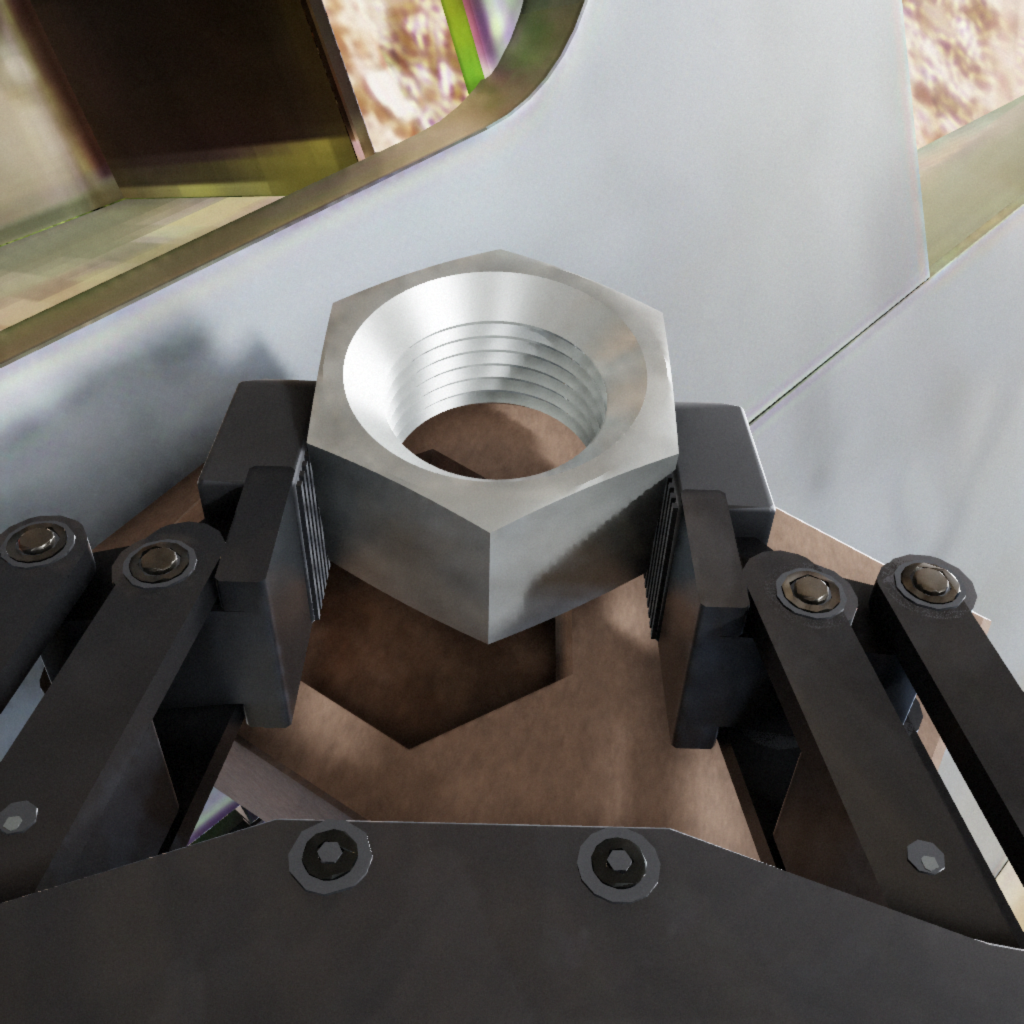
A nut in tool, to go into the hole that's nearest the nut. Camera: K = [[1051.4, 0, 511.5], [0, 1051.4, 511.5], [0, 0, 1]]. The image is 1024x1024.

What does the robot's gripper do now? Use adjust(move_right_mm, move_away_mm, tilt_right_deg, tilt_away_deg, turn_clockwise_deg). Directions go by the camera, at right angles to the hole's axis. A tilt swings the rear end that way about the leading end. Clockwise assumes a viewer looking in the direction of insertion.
adjust(-6.3, -6.5, 6, -3, 0)
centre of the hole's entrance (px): [421, 584]
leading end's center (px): [493, 497]
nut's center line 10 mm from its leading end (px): [494, 433]
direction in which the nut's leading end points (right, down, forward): [-0.03, 0.63, 0.78]
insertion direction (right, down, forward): [-0.12, 0.58, 0.81]
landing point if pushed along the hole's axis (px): [484, 544]
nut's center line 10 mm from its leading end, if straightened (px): [504, 438]
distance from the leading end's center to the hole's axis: 0.009 m
